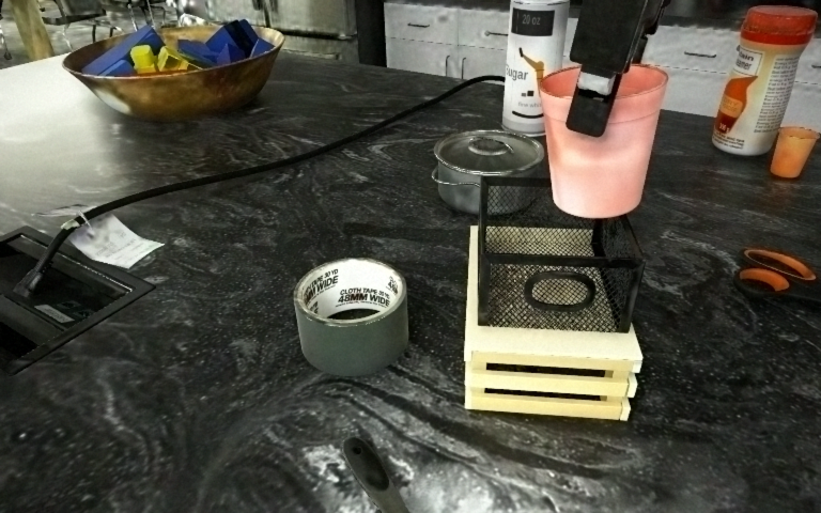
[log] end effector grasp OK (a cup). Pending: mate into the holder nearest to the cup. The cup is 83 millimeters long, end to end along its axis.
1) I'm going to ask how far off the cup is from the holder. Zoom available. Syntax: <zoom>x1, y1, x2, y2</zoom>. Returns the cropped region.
<zoom>440, 0, 820, 380</zoom>
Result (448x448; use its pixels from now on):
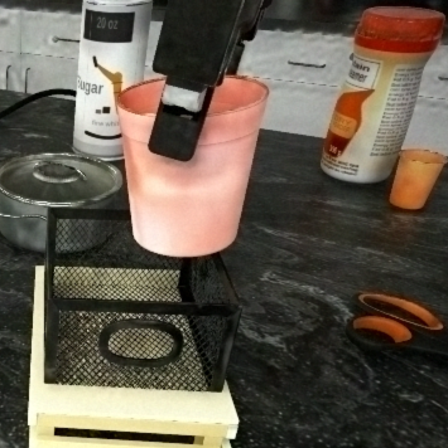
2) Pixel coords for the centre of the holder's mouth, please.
(132, 250)
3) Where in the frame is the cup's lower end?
(183, 235)
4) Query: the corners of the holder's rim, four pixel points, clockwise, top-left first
(50, 208), (198, 211), (239, 304), (51, 297)
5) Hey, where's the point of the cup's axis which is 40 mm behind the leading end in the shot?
(186, 170)
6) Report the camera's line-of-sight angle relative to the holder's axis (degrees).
61.7°
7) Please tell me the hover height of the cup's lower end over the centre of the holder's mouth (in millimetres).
5.9 mm
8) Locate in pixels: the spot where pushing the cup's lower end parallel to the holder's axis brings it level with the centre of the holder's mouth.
(182, 244)
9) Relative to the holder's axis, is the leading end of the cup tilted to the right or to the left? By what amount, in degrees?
Right, 6.6°
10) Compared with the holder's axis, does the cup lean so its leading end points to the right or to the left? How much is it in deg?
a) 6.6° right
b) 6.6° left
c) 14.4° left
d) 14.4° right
a
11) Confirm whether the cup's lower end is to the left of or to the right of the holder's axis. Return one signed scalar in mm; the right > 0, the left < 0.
27.0
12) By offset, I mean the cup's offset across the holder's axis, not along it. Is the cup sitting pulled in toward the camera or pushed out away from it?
Pushed out away from the camera, 14.3 mm.
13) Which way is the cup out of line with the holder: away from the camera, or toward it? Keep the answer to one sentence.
It is out of line away from the camera.
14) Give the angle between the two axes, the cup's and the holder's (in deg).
6.6°
